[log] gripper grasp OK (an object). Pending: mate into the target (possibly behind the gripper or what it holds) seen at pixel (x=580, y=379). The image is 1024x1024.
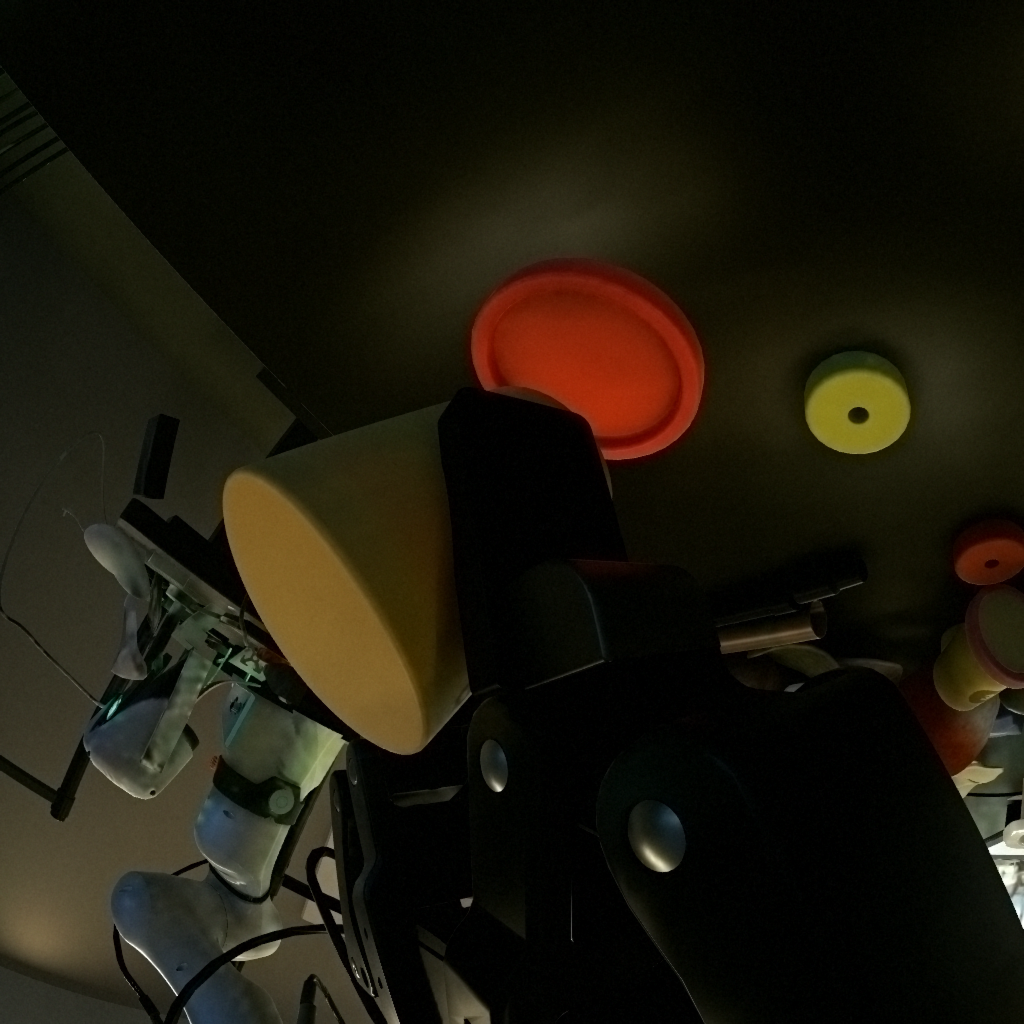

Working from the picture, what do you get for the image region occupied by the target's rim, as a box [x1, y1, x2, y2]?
[486, 291, 680, 449]

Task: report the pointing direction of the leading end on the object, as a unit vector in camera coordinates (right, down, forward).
[0.60, -0.42, 0.68]

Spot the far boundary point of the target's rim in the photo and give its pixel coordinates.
[553, 437]

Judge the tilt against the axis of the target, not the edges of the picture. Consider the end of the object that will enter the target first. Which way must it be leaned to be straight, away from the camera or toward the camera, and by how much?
Toward the camera, 17.2°

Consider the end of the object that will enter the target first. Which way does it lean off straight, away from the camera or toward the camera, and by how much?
Away from the camera, 17.2°

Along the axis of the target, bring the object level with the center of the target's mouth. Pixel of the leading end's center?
[570, 386]

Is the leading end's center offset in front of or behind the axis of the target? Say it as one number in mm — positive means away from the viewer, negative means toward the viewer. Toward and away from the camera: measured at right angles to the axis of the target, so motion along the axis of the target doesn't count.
3

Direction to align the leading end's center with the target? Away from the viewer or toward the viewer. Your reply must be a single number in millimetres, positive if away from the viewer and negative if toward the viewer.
-3

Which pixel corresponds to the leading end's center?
[528, 478]

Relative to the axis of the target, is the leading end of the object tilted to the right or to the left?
right

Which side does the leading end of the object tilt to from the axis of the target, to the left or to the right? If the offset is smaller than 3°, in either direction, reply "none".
right

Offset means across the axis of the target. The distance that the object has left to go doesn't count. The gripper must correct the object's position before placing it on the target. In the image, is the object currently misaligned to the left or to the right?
To the left

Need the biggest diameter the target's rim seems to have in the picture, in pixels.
203 px

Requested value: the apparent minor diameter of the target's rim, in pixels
147 px

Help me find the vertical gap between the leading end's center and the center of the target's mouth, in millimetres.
28 mm
